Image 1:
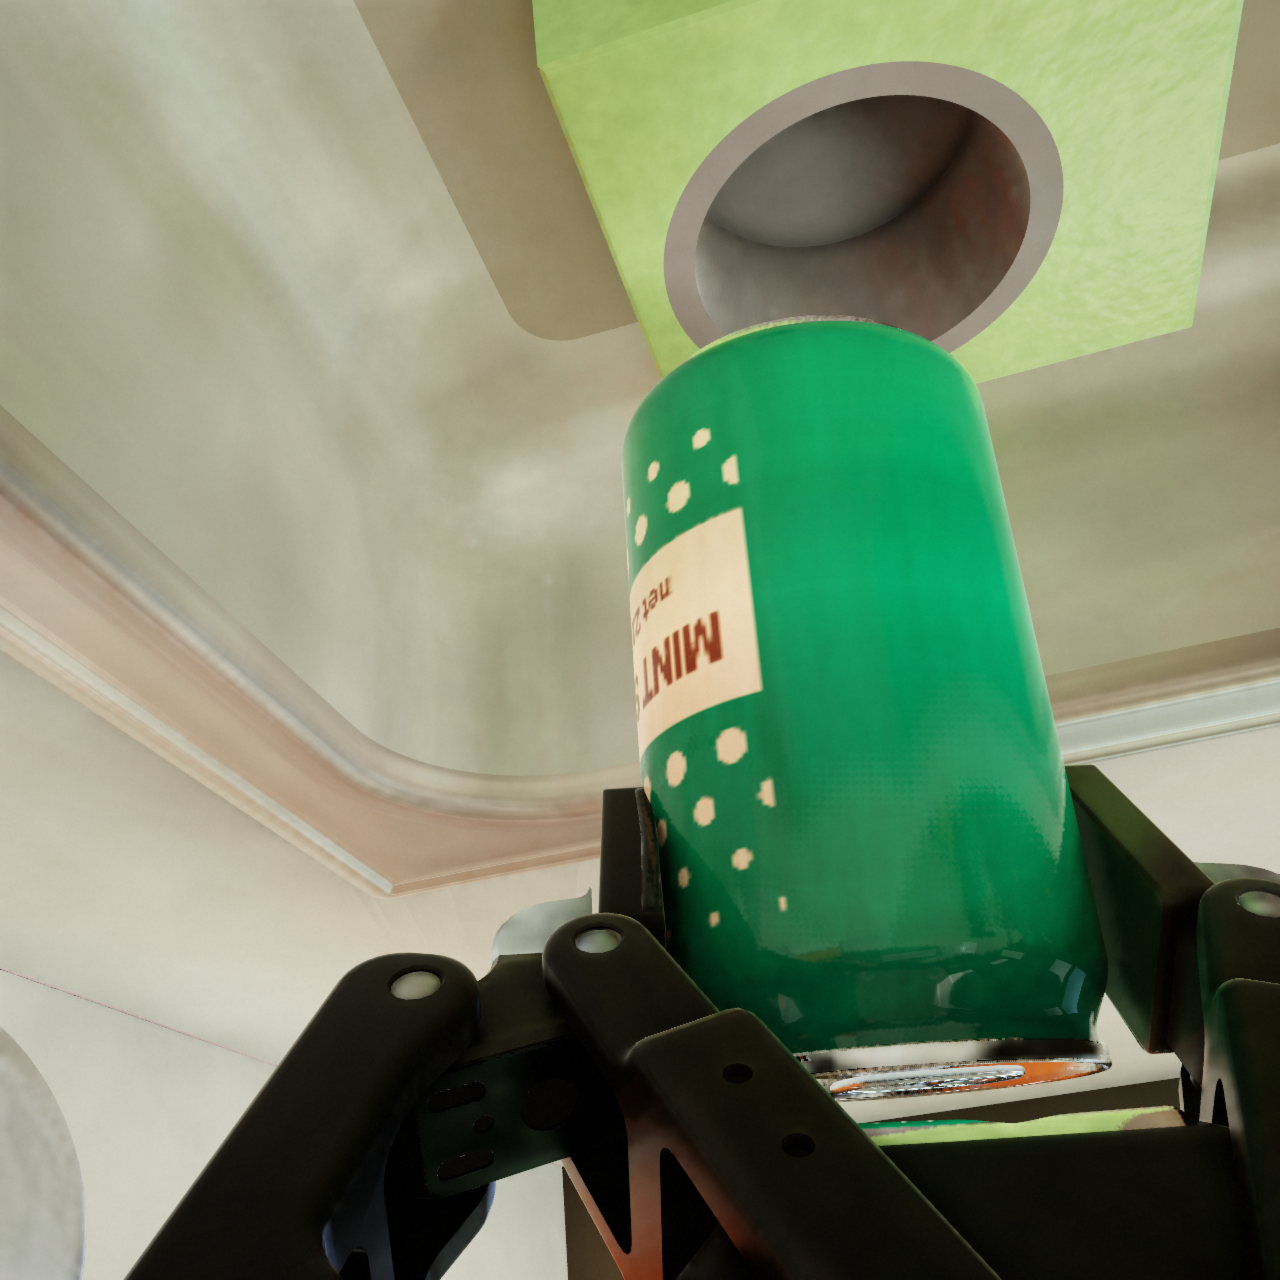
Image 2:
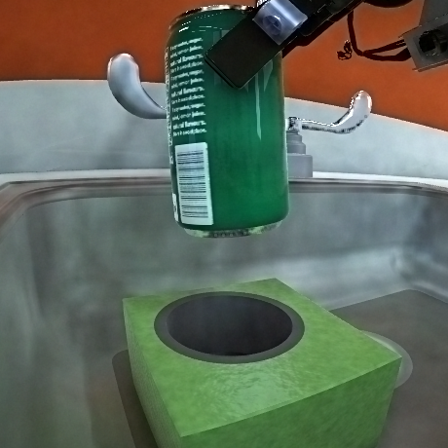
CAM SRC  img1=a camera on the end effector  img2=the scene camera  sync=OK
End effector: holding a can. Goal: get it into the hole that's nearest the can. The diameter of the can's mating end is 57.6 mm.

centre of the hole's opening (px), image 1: x=860, y=248
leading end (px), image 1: x=794, y=412
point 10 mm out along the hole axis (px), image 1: x=871, y=285
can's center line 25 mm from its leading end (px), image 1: x=813, y=545
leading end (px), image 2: x=233, y=226
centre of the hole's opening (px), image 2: x=229, y=321
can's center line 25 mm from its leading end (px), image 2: x=229, y=177
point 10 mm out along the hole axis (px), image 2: x=229, y=302
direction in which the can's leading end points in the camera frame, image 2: [0.05, 0.97, 0.22]
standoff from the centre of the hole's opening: 42.5 mm
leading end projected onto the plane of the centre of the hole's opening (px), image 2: x=231, y=303
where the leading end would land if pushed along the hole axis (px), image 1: x=756, y=238
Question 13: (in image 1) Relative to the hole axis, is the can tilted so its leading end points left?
no
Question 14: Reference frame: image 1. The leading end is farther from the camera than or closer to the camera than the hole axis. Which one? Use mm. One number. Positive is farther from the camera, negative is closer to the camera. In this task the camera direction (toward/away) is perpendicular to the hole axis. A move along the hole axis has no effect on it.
-9.8
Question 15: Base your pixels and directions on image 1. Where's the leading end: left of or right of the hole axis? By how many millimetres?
17.6 mm left
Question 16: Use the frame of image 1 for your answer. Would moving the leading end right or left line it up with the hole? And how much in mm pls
17.6 mm right
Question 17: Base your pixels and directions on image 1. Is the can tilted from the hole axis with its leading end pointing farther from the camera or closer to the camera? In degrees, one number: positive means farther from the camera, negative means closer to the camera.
-6
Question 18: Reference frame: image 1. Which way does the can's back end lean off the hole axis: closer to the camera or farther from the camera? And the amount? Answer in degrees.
6° farther
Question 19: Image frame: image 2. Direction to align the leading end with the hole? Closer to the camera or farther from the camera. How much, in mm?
20.1 mm closer
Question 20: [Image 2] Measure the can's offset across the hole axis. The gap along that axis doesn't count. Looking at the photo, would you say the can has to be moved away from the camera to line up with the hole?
No
